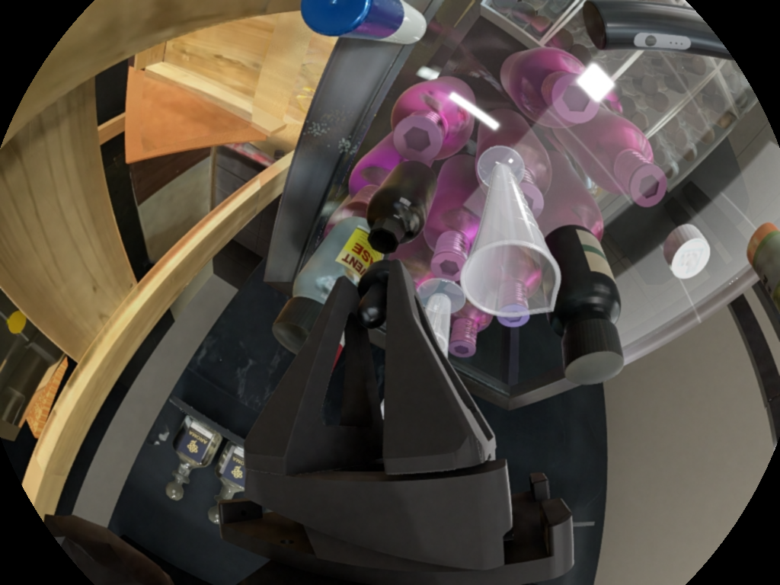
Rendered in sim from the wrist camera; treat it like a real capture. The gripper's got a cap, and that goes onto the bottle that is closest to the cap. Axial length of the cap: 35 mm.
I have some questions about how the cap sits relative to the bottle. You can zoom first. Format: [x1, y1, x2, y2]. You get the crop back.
[310, 170, 510, 370]
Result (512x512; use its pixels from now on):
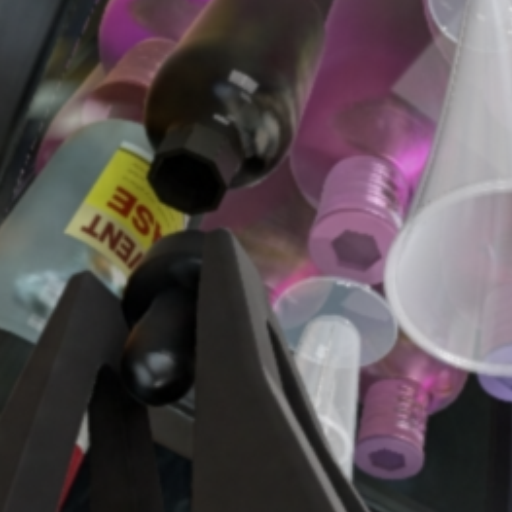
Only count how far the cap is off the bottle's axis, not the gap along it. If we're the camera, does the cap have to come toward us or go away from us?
toward us
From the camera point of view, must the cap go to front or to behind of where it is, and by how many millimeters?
To front, 1.9 mm
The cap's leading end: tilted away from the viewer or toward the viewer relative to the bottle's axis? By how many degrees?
21 deg away
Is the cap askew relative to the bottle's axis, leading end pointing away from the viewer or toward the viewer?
away
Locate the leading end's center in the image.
(196, 284)
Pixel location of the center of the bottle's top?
(185, 182)
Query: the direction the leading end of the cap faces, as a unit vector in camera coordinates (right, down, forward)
[0.17, -0.44, 0.88]
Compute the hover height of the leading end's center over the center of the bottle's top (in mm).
22.4
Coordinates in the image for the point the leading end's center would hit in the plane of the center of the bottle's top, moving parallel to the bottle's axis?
(227, 209)
